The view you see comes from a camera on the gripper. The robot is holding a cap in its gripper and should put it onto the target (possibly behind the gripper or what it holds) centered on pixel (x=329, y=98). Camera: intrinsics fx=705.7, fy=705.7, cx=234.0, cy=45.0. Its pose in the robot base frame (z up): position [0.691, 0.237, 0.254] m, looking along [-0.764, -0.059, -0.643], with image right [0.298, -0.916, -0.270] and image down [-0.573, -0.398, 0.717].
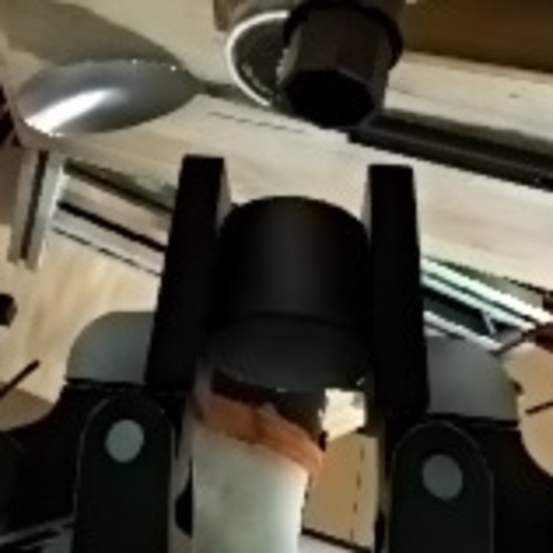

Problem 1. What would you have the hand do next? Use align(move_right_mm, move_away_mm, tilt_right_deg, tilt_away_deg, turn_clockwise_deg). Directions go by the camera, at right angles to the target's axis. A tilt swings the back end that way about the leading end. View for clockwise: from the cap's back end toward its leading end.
align(0.2, 0.4, -9, 5, 0)
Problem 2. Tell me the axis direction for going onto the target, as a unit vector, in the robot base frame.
[0.00, 0.00, -1.00]
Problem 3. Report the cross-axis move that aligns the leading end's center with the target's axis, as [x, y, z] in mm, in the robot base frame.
[-0.3, -0.3, 0.0]
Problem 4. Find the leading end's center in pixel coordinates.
[294, 240]
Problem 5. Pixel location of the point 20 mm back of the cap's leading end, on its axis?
[287, 356]
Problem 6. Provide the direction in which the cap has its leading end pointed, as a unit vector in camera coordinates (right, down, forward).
[0.11, -0.68, 0.72]
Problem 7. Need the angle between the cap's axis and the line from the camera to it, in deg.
58°
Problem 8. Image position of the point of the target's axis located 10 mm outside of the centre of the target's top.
[319, 138]
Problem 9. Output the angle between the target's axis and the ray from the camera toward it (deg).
52°
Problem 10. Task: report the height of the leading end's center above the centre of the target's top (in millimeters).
32.2 mm
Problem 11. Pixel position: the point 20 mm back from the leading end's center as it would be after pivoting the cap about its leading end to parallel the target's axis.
[266, 356]
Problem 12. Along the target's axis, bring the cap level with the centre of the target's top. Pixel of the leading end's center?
[328, 97]
